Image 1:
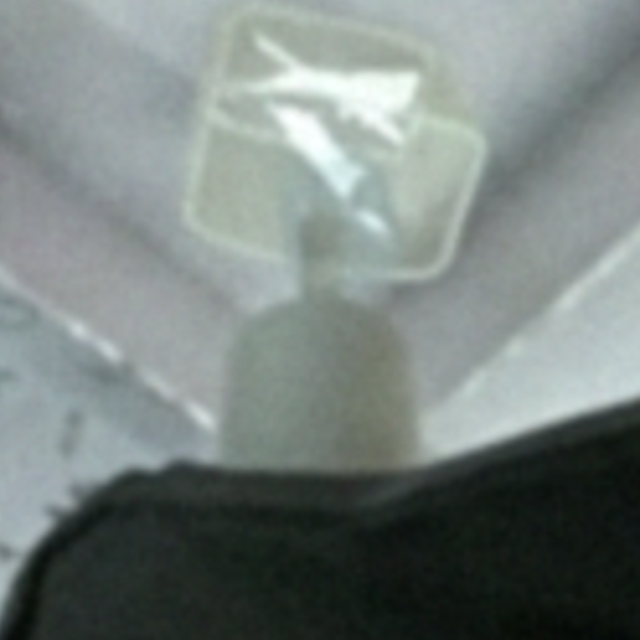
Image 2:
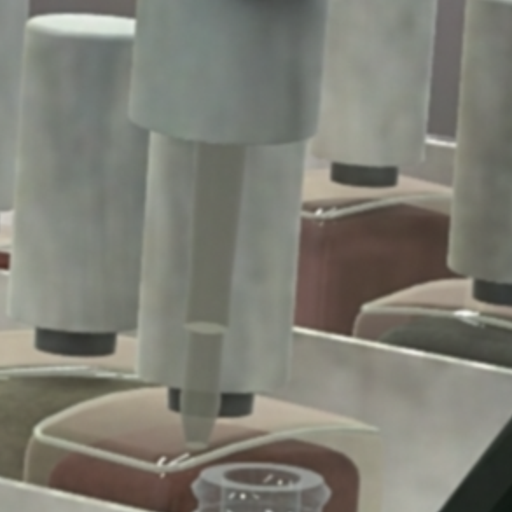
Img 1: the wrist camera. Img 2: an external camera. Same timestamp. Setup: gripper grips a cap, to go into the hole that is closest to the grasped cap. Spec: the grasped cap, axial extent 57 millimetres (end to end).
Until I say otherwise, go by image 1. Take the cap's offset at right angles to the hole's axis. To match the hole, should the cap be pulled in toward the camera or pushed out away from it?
Pushed out
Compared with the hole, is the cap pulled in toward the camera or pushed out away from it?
Pulled in
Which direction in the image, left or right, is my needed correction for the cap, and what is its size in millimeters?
Right, 1.5 mm
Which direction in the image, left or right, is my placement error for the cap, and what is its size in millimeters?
Left, 1.5 mm
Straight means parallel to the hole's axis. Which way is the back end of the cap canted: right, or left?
It's canted left.
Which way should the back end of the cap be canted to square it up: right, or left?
It should be canted right.
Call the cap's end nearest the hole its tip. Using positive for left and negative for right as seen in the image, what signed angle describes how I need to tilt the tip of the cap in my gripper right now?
3.3°
